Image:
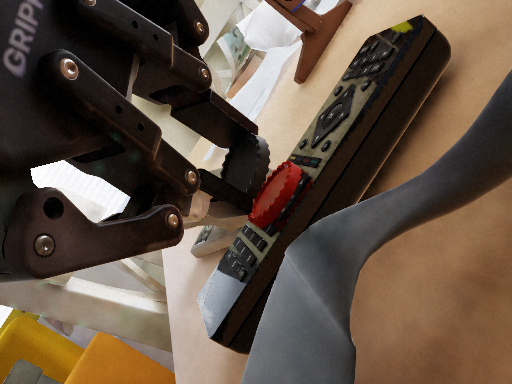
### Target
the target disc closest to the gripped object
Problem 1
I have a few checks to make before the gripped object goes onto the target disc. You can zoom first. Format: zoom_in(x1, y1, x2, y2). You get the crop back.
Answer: zoom_in(210, 130, 360, 280)
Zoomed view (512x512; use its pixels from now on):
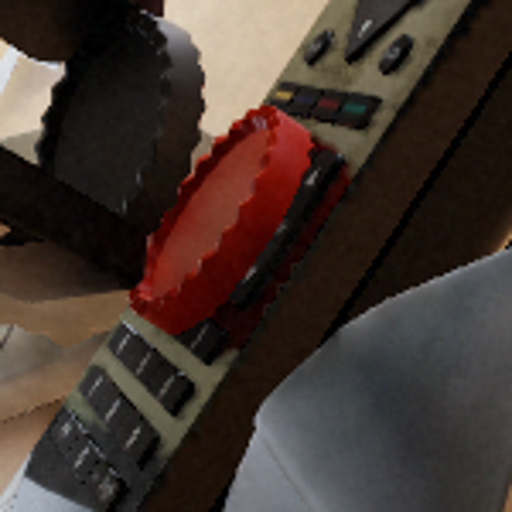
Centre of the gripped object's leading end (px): (135, 141)

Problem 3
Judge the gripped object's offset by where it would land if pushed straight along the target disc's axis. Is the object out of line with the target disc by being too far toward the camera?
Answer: No
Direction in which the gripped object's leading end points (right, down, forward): [0.82, 0.26, 0.51]

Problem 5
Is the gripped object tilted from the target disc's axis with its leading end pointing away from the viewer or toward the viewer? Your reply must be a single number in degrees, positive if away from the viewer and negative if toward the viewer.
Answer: 18
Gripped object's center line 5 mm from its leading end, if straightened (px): (104, 121)

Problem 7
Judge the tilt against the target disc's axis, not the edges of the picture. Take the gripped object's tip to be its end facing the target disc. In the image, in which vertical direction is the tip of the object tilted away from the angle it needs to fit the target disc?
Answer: Up

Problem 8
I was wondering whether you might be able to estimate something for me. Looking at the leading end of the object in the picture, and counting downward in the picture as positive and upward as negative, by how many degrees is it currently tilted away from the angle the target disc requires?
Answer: -13°

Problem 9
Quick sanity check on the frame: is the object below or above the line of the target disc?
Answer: Above

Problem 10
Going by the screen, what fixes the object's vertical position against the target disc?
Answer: Bring it lower
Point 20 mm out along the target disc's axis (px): (75, 123)
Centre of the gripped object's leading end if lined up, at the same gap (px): (129, 159)
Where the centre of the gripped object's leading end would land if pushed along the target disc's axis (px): (204, 188)
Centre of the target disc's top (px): (199, 206)
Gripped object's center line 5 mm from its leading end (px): (103, 131)
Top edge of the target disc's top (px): (269, 102)
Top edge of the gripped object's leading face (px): (182, 26)
